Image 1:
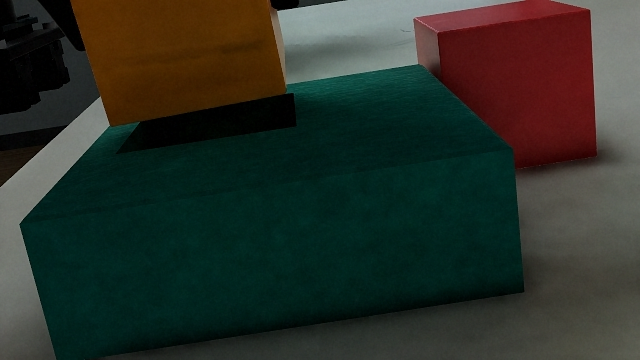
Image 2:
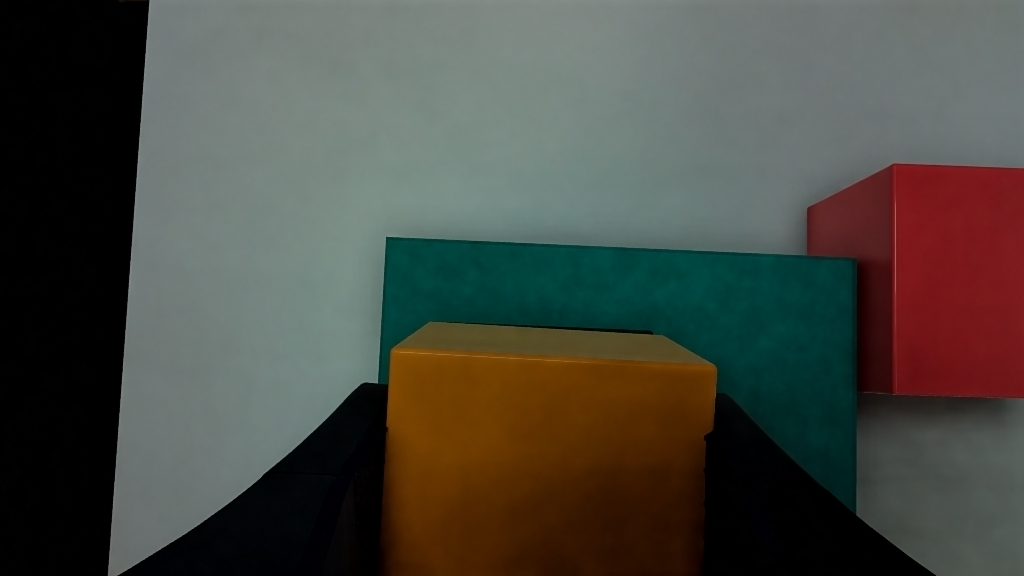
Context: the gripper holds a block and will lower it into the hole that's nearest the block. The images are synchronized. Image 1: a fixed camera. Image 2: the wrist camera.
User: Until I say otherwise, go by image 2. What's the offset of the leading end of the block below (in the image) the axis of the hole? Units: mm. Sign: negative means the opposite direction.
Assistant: 0.3

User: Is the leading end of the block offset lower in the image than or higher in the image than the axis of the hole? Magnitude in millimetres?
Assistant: 0.3 mm lower

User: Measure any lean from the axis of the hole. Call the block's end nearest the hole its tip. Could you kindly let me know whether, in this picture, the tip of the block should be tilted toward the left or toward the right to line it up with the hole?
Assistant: The tip should be tilted toward the left.

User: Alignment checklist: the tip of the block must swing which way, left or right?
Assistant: left

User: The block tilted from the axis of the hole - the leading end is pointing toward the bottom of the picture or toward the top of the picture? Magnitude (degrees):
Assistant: 7° up

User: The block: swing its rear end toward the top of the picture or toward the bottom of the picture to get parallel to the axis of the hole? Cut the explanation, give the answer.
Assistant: up

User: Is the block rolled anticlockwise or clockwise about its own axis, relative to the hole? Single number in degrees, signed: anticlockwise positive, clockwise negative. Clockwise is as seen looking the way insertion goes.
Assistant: -1

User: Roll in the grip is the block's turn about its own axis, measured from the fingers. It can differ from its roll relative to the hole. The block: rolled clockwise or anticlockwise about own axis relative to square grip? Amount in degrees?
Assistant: 1° clockwise
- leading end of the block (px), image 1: (205, 84)
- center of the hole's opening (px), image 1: (213, 120)
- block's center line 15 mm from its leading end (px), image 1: (189, 24)
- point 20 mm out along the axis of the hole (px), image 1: (198, 39)
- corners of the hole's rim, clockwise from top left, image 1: (145, 115), (294, 92), (296, 126), (115, 154)
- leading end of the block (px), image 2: (540, 445)
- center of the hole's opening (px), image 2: (538, 438)
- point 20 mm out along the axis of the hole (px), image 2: (545, 449)
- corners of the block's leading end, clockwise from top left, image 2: (428, 321), (666, 335), (651, 569), (415, 553)
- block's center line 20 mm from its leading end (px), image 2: (541, 476)
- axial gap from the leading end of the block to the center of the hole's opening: 9.3 mm
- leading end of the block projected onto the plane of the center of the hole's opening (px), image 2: (537, 440)
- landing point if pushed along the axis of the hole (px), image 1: (212, 120)
